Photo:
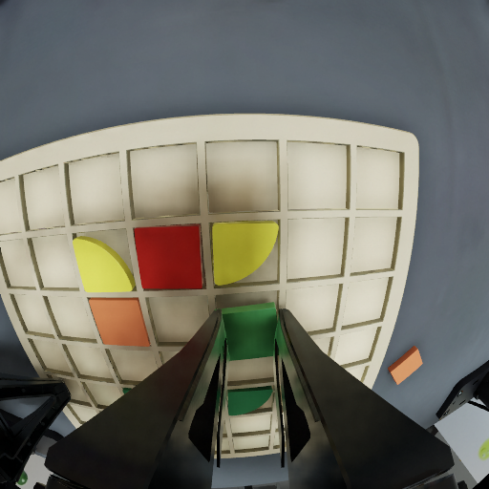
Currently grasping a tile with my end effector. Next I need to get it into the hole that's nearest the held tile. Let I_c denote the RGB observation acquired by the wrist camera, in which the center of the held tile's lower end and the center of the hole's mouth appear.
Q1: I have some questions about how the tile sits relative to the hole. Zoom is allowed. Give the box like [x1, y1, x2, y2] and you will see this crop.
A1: [200, 270, 310, 380]
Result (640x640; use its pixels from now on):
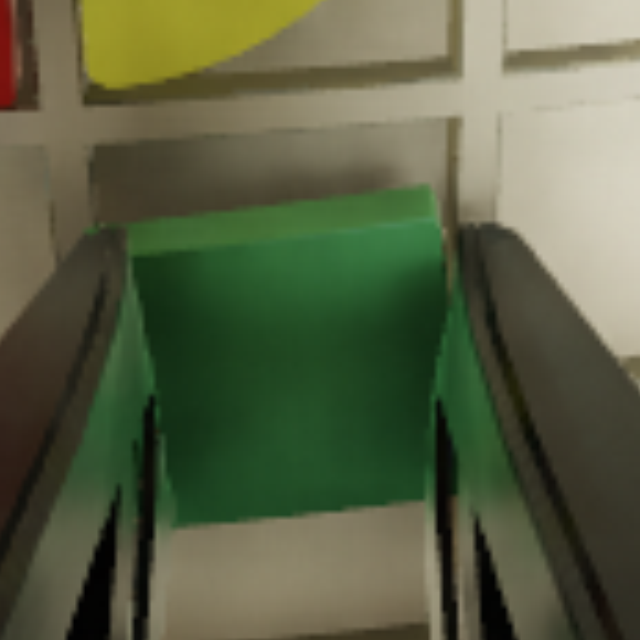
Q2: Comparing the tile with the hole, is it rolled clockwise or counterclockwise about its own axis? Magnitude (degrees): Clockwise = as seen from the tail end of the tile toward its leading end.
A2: 7° counterclockwise
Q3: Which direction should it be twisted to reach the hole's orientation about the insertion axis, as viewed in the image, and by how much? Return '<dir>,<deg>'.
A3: clockwise,7
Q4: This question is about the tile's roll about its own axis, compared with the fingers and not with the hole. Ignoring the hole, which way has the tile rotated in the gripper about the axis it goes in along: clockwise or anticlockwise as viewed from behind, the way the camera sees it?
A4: anticlockwise
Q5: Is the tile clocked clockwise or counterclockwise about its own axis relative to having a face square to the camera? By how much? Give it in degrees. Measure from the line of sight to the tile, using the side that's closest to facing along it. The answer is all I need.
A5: 9° counterclockwise
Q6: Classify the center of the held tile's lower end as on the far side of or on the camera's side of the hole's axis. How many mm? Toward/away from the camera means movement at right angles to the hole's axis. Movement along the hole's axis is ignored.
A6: 3.2 mm to the far side
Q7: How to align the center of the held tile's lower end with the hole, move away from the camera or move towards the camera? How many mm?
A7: 3.2 mm towards
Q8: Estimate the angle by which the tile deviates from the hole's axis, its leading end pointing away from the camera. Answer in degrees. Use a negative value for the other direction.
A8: 2
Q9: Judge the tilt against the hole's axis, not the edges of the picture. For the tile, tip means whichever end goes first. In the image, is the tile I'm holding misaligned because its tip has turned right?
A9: Yes
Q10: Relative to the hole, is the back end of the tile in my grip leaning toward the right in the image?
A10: No
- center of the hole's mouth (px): [280, 288]
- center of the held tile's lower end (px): [281, 349]
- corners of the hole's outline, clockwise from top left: [87, 144], [459, 117], [448, 407], [117, 436]
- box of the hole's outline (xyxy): [87, 117, 459, 436]
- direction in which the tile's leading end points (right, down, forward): [0.02, -0.26, 0.96]
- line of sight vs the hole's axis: 34°
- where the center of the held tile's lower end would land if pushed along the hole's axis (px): [276, 324]
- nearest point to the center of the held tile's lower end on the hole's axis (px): [285, 313]
